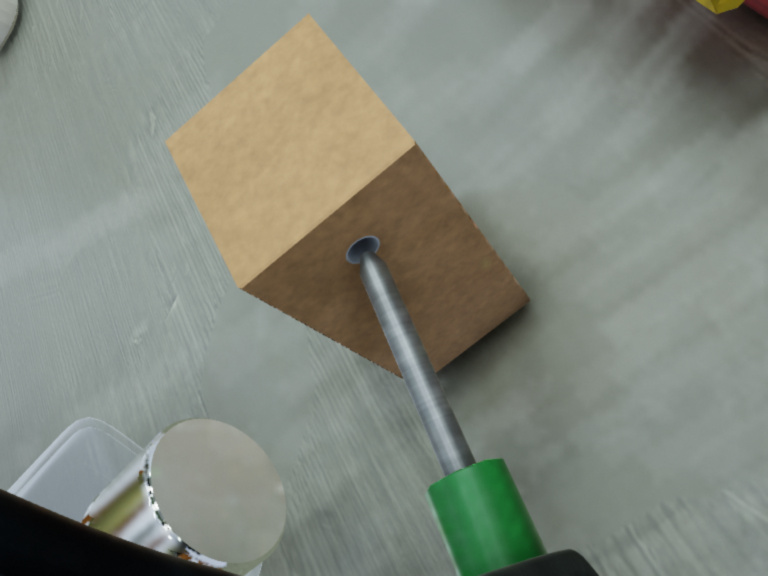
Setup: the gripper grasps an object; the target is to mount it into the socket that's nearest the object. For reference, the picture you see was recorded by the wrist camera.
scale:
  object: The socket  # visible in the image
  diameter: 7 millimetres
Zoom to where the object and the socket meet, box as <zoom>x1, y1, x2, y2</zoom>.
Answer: <zoom>290, 190, 460, 360</zoom>
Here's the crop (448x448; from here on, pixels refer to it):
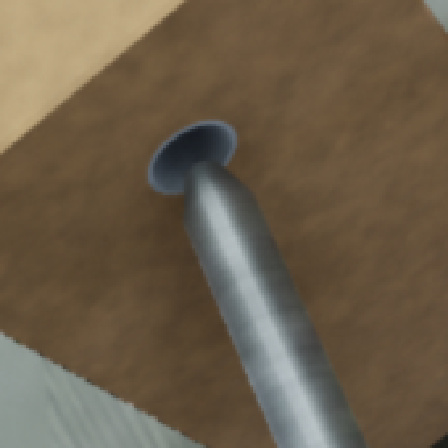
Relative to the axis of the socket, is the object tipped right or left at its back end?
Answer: Left
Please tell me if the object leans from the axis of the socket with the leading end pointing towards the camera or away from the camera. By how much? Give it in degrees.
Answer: 5° towards
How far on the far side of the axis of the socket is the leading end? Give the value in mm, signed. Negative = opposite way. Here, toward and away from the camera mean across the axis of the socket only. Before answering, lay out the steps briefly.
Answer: Leading end at [201, 169], socket at [192, 158]
Gap along the axis ≈ 1.2 mm
Pushed straight in, it lands at [194, 158]
Its miss has a component of 1.9 px away from the camera
Scale that way ≈ 7.35 px/mm
Offset = 1.9 / 7.35 = 0.3 mm
So: 0.3
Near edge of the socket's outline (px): [177, 136]
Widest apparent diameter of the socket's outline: 90 px
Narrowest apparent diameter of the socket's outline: 52 px
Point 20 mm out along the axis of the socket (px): [317, 345]
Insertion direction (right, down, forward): [-0.47, -0.71, 0.52]
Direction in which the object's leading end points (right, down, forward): [-0.36, -0.82, 0.44]
